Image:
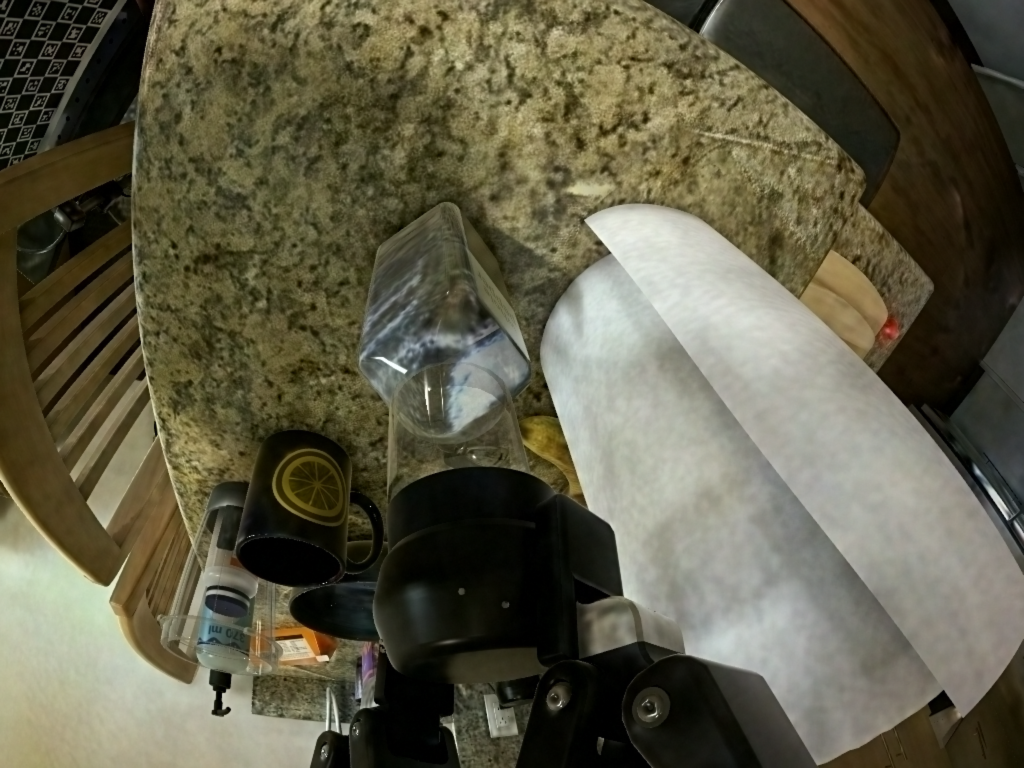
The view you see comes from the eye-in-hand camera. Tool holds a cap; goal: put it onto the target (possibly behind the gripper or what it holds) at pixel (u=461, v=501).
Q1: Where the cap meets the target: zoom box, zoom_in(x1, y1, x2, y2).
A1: zoom_in(250, 320, 660, 730)
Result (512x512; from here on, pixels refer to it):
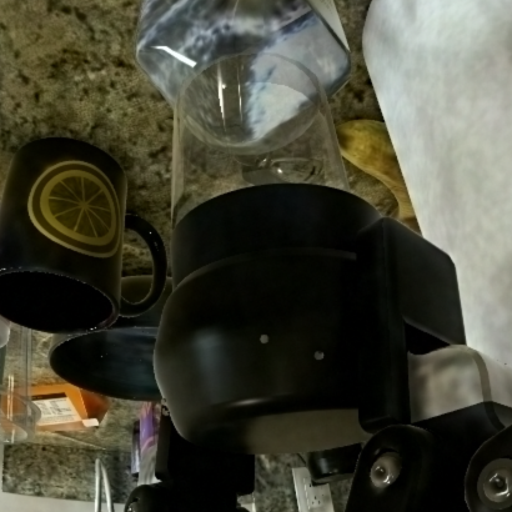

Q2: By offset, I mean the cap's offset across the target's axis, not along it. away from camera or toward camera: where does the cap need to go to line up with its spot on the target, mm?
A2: away from camera, 6.9 mm

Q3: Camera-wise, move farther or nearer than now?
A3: Farther

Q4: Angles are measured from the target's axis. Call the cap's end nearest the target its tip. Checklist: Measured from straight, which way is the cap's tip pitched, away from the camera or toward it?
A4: The tip is pitched 2° toward the camera.

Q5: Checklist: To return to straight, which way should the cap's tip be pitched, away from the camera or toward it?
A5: The tip should be pitched 2° away from the camera.

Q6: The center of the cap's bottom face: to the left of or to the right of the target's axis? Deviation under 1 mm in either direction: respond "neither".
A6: Right

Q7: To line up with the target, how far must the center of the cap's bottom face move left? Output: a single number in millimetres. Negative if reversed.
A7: 3.0
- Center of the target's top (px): [263, 226]
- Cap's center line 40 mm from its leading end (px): [297, 424]
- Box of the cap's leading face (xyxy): [170, 181, 386, 294]
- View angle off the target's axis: 55°
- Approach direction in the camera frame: [-0.17, -0.64, 0.75]
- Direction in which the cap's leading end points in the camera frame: [-0.13, -0.68, 0.73]
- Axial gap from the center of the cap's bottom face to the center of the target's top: 10.8 mm
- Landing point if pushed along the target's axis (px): [273, 208]
